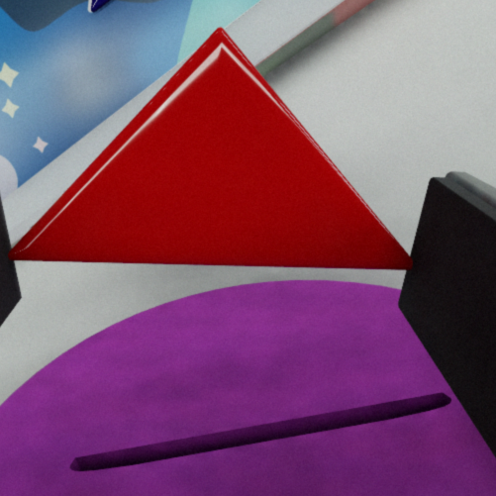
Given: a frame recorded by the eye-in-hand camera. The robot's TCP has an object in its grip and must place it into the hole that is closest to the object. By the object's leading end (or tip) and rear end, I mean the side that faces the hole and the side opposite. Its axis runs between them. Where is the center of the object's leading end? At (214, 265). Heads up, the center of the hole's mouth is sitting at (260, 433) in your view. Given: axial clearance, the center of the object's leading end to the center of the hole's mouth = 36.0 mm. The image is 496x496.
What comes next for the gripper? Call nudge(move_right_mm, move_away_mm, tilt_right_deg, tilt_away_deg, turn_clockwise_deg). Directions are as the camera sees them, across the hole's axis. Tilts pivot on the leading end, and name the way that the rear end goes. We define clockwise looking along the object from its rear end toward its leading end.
nudge(3.7, -11.7, -11, -9, -3)
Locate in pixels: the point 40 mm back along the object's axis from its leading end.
(219, 40)
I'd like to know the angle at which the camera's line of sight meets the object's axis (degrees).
74.9°
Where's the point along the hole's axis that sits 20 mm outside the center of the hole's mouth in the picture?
(249, 359)
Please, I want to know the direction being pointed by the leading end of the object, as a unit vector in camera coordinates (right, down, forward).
[-0.03, 0.94, 0.35]
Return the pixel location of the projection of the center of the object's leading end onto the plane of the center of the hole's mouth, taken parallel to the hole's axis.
(238, 400)
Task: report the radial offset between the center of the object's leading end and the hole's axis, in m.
0.012 m
